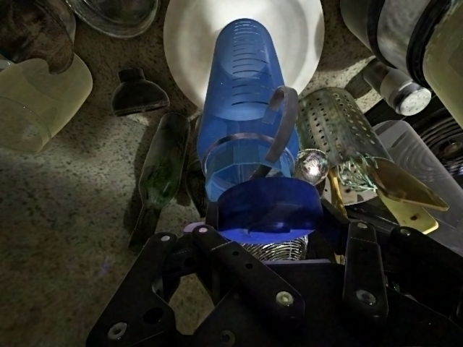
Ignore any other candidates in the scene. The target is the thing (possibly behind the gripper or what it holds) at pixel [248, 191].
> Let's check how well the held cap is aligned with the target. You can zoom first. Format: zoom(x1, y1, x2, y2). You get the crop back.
zoom(180, 100, 400, 320)
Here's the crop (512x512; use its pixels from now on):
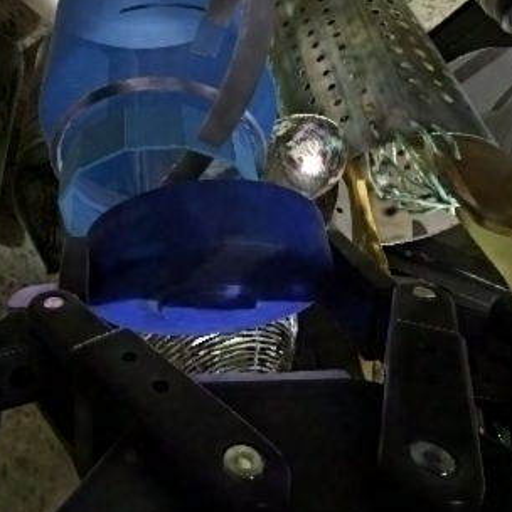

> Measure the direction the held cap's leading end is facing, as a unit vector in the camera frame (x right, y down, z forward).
[-0.03, -0.82, 0.57]

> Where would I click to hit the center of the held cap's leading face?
(201,238)

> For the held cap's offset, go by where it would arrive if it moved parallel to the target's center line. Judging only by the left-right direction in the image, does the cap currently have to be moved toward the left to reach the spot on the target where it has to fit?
Yes

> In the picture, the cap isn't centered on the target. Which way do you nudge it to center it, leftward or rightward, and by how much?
Leftward, 13.4 mm

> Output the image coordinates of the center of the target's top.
(158,212)

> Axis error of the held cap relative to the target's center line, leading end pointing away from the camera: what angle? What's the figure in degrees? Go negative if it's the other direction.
-5

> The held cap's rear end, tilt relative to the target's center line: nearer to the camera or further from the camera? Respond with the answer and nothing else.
further

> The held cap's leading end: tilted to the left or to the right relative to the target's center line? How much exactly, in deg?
1 degree left

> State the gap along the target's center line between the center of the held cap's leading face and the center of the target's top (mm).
11.6

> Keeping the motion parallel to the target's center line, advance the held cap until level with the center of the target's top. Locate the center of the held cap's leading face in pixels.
(198,209)

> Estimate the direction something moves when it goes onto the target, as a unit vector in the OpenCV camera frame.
[0.01, -0.76, 0.64]

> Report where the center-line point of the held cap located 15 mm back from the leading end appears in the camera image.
(207,283)
